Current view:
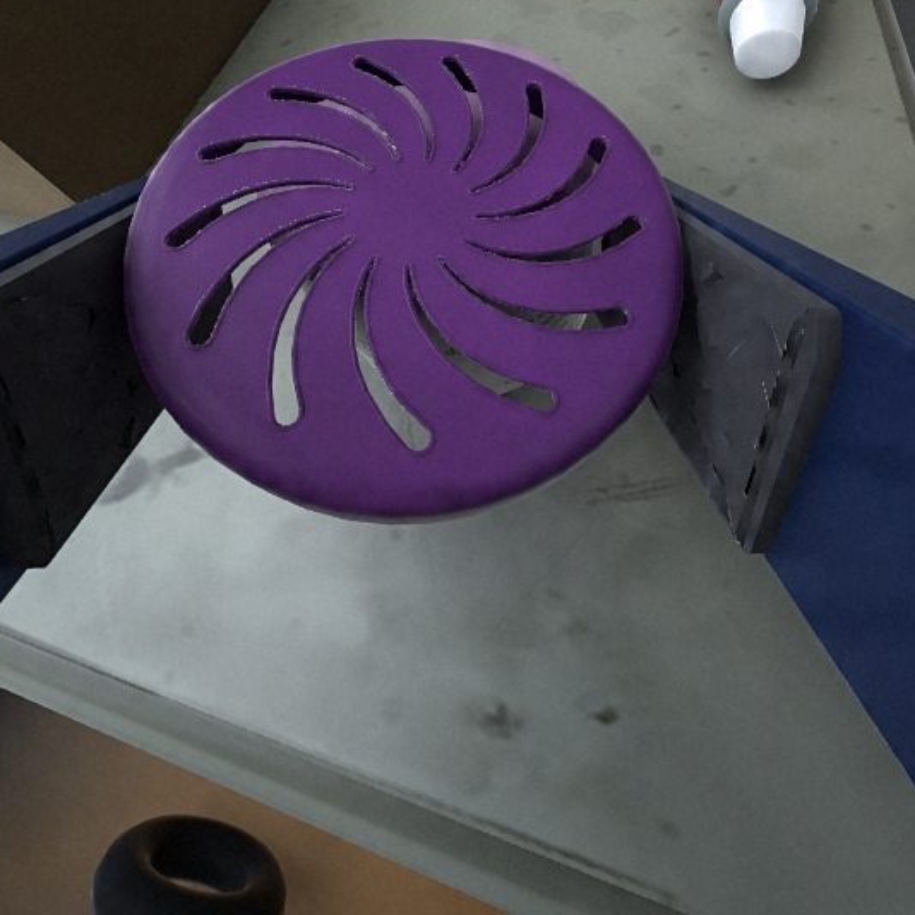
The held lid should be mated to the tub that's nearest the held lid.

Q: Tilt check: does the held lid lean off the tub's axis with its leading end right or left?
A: left

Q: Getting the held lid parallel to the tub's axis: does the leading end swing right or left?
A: right

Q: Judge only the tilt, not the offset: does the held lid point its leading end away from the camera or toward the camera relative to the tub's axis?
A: away

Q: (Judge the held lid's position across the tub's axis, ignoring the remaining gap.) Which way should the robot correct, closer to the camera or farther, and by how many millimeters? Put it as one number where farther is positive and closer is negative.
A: +25.1 mm

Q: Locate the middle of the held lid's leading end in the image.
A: [412, 247]

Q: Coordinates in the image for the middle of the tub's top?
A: [419, 147]

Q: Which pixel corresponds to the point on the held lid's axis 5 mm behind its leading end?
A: [411, 225]

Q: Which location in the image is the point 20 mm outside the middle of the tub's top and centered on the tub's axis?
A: [382, 40]

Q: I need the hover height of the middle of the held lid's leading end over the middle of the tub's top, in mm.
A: 7.7

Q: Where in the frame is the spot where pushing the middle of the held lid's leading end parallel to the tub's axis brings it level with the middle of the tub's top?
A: [427, 279]
